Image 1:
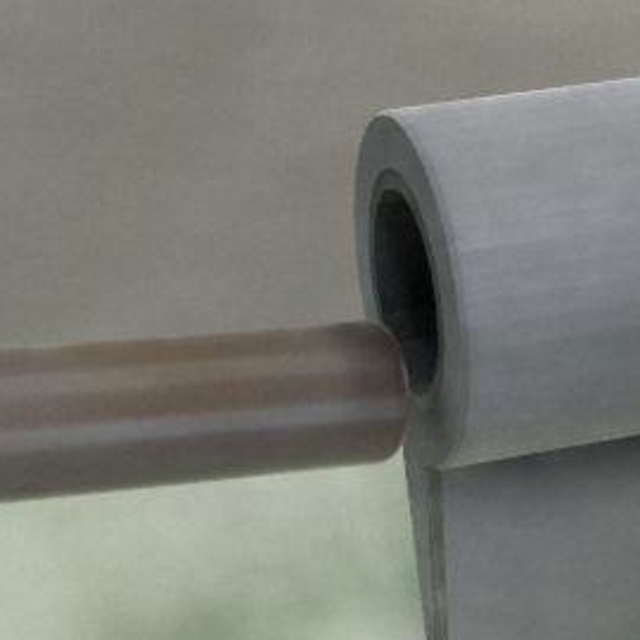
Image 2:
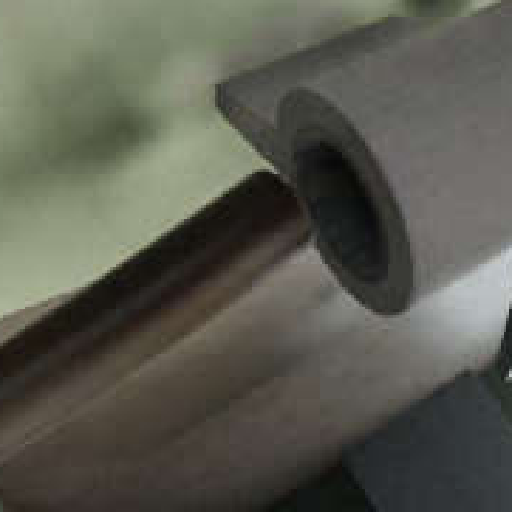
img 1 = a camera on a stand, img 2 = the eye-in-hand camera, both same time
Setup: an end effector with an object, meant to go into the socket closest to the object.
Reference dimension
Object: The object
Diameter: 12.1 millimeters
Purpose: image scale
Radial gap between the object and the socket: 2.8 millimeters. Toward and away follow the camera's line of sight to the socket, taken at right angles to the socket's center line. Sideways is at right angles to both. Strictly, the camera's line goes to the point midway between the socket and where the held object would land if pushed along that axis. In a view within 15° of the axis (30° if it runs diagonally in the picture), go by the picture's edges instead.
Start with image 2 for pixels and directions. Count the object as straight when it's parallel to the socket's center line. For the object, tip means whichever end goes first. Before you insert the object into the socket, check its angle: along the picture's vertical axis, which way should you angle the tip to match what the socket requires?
Down

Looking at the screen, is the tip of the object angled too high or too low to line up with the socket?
Too high

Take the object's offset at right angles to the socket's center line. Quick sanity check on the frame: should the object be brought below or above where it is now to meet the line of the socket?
Below

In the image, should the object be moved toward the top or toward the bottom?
Bottom

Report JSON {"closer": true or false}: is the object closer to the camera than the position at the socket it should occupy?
{"closer": false}
